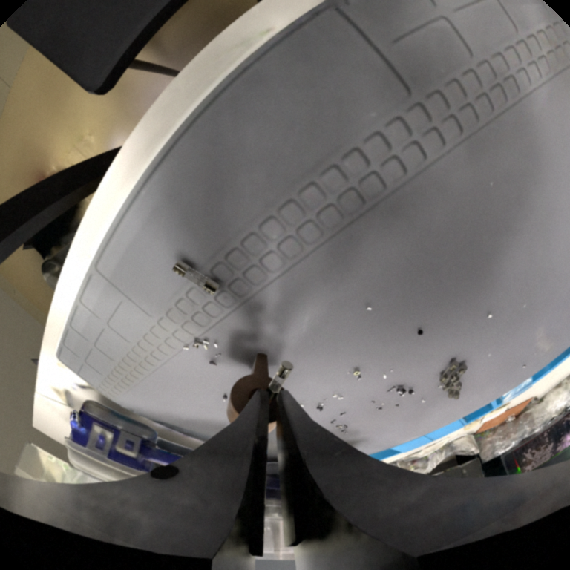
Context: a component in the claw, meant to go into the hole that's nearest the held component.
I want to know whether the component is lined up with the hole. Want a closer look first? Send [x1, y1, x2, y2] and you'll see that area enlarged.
[220, 340, 320, 440]
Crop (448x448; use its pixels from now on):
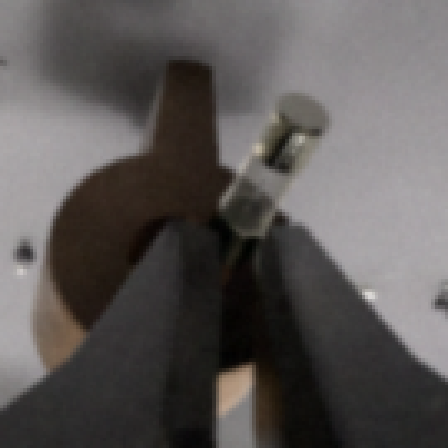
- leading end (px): (225, 247)
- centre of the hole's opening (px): (179, 259)
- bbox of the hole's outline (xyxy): [129, 215, 229, 304]
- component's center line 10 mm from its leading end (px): (263, 181)
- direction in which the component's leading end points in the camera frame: [-0.37, 0.83, 0.41]
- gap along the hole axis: 11.1 mm
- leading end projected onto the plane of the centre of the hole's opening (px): (199, 296)
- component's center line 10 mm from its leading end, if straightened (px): (251, 195)
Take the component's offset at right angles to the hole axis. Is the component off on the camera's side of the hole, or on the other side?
the camera's side
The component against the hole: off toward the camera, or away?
toward the camera
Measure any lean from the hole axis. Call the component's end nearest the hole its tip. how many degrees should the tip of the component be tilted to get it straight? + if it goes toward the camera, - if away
-11.7°
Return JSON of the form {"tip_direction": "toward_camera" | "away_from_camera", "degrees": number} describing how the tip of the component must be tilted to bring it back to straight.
{"tip_direction": "away_from_camera", "degrees": 11.7}
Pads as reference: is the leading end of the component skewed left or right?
left
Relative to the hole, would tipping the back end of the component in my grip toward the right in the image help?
No
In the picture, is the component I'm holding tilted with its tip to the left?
Yes
